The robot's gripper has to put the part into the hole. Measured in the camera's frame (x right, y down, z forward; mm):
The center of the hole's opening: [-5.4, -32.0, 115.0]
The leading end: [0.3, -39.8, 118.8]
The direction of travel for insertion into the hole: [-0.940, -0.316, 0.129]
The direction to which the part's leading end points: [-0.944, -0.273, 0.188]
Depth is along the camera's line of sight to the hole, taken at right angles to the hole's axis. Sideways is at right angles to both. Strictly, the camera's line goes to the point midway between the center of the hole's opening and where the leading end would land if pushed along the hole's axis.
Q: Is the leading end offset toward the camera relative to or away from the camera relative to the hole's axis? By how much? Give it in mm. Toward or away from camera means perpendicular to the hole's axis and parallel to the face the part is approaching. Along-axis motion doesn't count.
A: 6.5 mm away

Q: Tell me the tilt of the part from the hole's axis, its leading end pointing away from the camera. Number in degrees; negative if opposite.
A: +3

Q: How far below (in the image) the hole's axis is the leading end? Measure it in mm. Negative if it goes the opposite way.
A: -7.7

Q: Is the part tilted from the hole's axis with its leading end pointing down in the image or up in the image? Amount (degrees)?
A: 3° down
